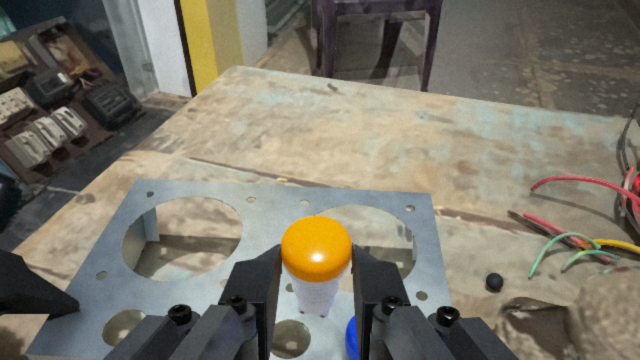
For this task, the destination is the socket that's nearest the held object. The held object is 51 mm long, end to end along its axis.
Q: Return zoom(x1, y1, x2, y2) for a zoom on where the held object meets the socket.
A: zoom(210, 130, 440, 360)
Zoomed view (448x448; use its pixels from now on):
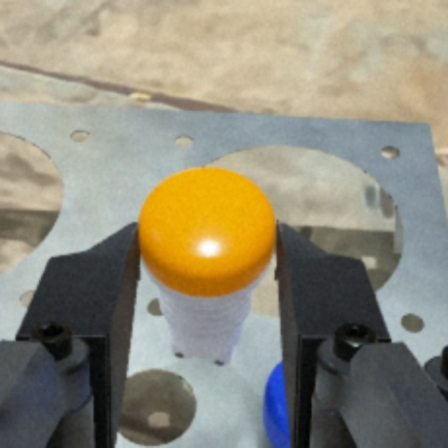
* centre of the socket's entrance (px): [153, 406]
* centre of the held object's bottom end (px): [204, 343]
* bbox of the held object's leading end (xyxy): [170, 316, 237, 370]
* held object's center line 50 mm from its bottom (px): [207, 210]
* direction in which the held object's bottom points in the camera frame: [-0.02, 0.71, 0.70]
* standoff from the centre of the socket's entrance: 23.0 mm
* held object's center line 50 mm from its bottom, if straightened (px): [203, 190]
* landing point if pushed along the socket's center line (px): [204, 399]
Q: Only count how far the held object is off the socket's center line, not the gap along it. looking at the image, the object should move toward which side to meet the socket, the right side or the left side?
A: the left side
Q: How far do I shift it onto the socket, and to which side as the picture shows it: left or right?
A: 12.9 mm to the left
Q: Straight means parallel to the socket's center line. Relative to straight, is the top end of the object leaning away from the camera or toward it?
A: It leans 6 degrees toward the camera.
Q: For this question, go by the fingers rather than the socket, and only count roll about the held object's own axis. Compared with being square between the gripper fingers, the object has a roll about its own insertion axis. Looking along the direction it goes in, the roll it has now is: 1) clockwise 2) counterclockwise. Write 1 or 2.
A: 1
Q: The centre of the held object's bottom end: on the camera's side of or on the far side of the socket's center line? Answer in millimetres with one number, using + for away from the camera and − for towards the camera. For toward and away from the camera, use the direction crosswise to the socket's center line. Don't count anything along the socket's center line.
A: 1.2
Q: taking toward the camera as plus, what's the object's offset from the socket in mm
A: -1.2 mm
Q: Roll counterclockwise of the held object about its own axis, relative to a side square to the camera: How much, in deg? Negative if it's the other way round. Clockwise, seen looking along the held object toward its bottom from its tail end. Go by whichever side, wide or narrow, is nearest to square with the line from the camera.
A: -11
